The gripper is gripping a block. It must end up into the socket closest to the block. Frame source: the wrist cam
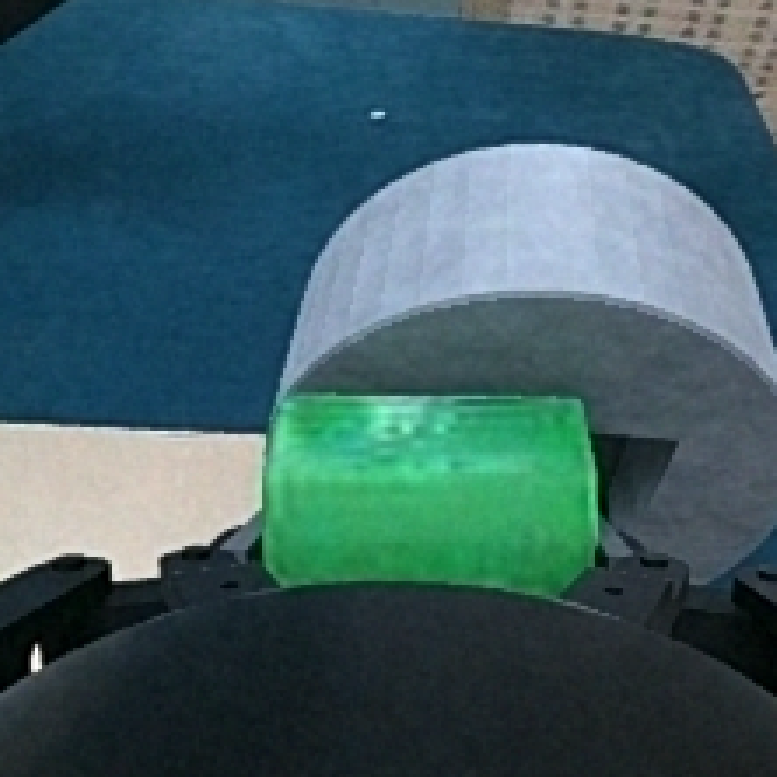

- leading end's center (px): [433, 499]
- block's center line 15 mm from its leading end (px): [432, 545]
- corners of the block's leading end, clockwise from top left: [281, 392], [581, 395], [549, 581], [316, 580]
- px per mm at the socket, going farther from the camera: 2.3
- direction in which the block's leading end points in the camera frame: [-0.02, -0.72, 0.70]
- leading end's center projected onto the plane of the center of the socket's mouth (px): [436, 465]
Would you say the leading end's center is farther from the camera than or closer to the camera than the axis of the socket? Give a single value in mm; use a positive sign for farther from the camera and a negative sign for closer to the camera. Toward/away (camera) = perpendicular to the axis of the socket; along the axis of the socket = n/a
-15.5
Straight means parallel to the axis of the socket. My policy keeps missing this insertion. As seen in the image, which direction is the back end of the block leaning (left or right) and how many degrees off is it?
Right, 4 degrees
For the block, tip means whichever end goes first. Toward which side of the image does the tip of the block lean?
Left
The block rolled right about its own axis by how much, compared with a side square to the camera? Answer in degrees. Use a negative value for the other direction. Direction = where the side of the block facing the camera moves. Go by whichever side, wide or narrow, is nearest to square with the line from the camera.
-1
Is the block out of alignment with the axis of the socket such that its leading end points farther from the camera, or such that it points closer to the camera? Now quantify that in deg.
9° farther
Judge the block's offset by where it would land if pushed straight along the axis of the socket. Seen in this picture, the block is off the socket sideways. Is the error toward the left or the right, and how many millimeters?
Toward the left, 22.9 mm
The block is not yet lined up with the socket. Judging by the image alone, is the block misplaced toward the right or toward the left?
Toward the left
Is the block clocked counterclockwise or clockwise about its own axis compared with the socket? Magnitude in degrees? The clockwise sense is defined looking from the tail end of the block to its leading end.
3° counterclockwise
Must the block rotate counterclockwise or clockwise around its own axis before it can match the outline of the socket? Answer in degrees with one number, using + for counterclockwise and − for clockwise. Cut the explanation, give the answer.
-3
